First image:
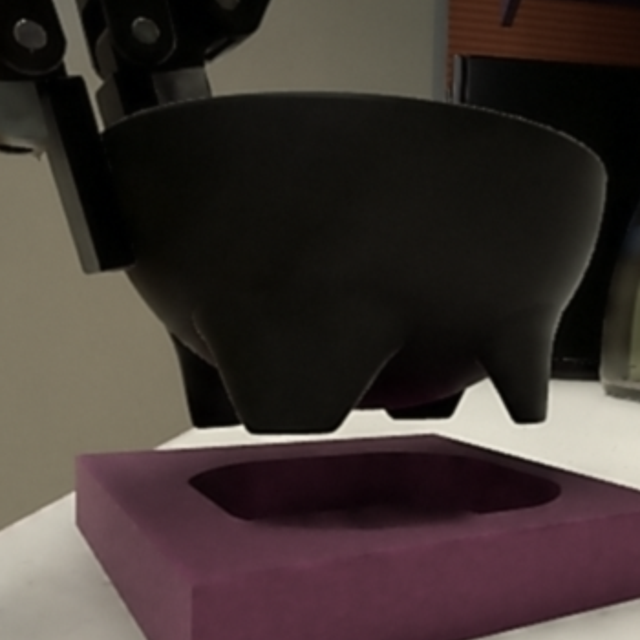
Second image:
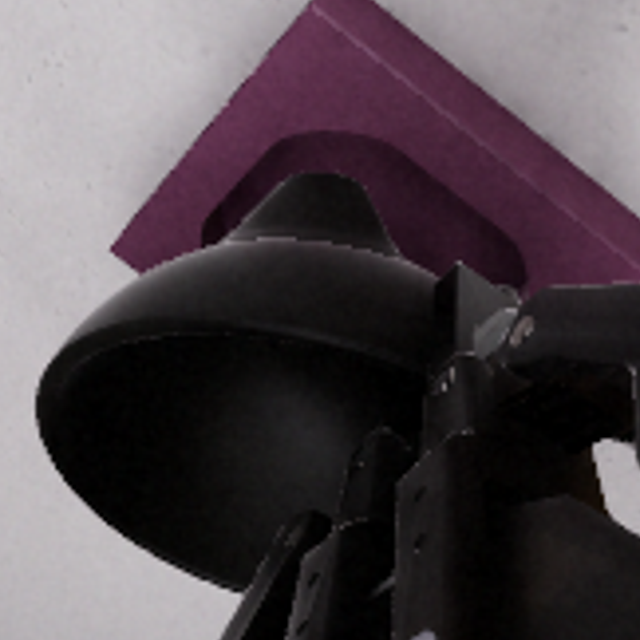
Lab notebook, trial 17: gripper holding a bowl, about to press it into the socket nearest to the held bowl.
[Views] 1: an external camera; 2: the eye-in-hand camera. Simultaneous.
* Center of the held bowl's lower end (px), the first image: (369, 425)
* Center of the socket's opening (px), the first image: (378, 481)
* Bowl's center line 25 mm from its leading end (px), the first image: (368, 327)
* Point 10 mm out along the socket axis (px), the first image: (379, 443)
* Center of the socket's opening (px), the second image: (357, 274)
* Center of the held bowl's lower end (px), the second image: (348, 302)
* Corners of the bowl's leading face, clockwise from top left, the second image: (166, 291), (316, 146), (548, 307), (372, 419)
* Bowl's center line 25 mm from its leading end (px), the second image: (328, 375)
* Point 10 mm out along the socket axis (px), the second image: (347, 298)
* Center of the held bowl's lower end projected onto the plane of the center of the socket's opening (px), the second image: (362, 267)
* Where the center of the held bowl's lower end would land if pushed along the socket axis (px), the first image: (367, 483)
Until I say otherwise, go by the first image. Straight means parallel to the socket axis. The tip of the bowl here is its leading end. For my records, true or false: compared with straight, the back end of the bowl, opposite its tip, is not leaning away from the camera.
False
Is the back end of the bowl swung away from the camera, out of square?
Yes
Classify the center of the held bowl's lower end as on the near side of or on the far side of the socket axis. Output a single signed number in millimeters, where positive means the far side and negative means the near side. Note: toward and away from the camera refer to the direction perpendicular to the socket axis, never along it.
-2.1
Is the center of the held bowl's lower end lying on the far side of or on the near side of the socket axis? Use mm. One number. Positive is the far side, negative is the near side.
-2.1
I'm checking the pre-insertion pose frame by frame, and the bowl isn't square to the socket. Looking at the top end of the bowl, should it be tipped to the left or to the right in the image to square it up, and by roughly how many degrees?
To the right, about 2°
